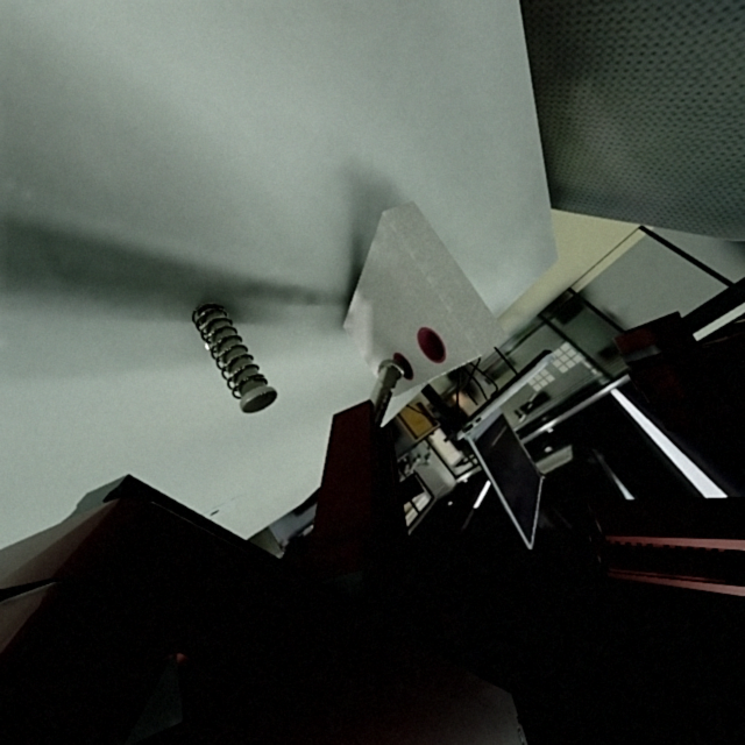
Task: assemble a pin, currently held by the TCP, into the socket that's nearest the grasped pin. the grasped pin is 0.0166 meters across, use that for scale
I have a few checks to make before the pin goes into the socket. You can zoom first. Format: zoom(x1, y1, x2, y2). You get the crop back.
zoom(310, 300, 430, 420)
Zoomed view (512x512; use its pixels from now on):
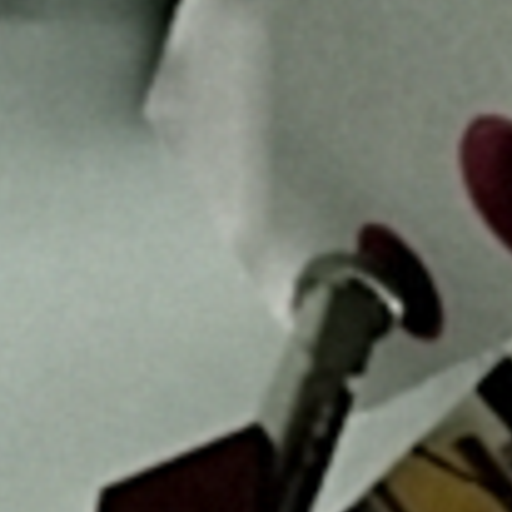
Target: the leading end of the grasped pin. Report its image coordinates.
(351,291)
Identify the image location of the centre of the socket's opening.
(398,282)
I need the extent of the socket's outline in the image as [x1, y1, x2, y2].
[363, 232, 436, 332]
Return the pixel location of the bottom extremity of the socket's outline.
(429,331)
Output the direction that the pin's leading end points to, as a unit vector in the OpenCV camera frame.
[0.32, -0.68, 0.67]
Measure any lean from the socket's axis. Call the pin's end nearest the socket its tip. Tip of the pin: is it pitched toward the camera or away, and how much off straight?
Away, 26°
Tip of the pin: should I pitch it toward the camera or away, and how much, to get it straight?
Toward, 26°
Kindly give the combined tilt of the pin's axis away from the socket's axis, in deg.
36°
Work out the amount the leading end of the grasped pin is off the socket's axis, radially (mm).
3.1 mm
